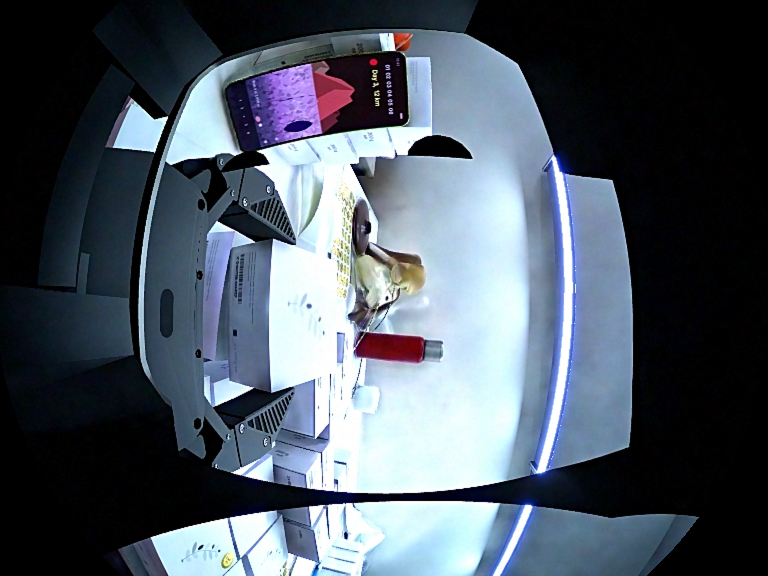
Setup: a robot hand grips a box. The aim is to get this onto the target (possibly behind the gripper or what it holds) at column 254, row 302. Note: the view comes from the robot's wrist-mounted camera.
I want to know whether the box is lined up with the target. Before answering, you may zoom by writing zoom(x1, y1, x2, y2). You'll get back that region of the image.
zoom(110, 190, 380, 460)
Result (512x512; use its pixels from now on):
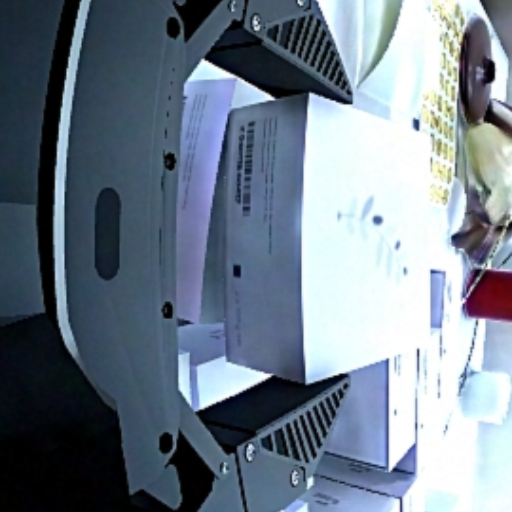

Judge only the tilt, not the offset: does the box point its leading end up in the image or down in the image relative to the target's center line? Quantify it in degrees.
Down, 4°

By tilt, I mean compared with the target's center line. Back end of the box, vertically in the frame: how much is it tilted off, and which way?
4°, up

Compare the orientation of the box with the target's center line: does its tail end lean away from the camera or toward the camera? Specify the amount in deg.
Toward, 12°

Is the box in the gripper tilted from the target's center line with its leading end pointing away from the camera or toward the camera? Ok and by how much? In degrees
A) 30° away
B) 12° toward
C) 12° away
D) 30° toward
C

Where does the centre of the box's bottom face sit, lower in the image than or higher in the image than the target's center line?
Lower

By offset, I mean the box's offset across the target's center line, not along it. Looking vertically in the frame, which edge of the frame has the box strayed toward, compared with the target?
The bottom edge

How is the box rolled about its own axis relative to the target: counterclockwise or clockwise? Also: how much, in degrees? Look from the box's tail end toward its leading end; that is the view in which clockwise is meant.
Counterclockwise, 5°

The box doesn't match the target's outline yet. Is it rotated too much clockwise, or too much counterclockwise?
It's rotated too much counterclockwise.
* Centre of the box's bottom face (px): (297, 237)
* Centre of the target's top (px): (273, 212)
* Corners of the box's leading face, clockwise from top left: (230, 109), (357, 143), (356, 333), (226, 361)
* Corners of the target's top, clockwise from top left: (236, 76), (333, 132), (310, 316), (199, 325)
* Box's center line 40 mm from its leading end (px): (363, 239)
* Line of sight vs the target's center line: 53°
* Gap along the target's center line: 14.5 mm
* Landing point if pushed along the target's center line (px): (272, 234)
